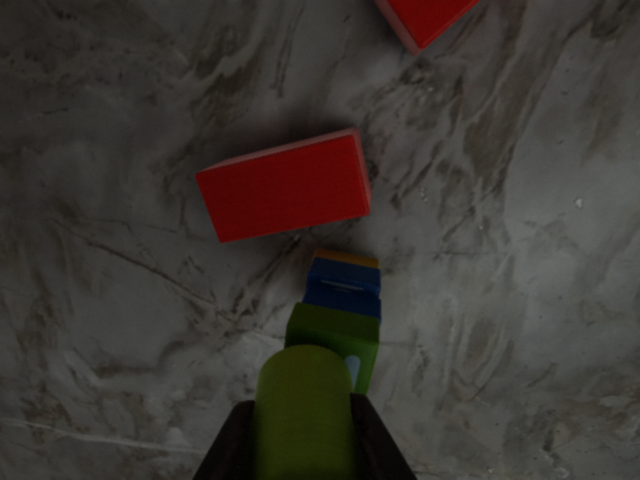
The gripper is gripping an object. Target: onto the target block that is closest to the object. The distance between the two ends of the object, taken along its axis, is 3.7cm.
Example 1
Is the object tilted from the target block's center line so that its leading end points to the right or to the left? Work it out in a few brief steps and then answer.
Leading end at [304, 380]
20 mm back along its center line: [305, 439]
If it were straight, that would be at [289, 439]
The difference has a component of 15.7 px to the right
At about 3.97 px/mm, that's 15.7 / 3.97 = 4.0 mm
Its rear end leans asin(4.0 / 20) = 12° that way, so its leading end points to the left
=> Left
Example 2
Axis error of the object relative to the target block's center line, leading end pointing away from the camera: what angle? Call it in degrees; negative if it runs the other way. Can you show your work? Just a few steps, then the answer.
If it were straight, the object would be seen about 45° from end-on
It's seen about 43° from end-on
Its rear end leans 45 - 43 = 2° nearer to the camera, so its leading end points further from the camera
=> +2
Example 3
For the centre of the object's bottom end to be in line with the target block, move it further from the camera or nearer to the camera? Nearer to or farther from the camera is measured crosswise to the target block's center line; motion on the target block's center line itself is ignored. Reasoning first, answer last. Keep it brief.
Leading end at [304, 380], target block at [326, 370]
Gap along the axis ≈ 5.2 mm
Pushed straight on, it lands at [307, 368]
Its miss has a component of 2.5 px further from the camera
Scale that way ≈ 2.44 px/mm
Offset = 2.5 / 2.44 = 1.0 mm
=> Nearer
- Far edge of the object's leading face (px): [297, 415]
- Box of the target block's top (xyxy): [278, 324, 379, 413]
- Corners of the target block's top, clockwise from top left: [285, 324], [379, 343], [363, 413], [278, 395]
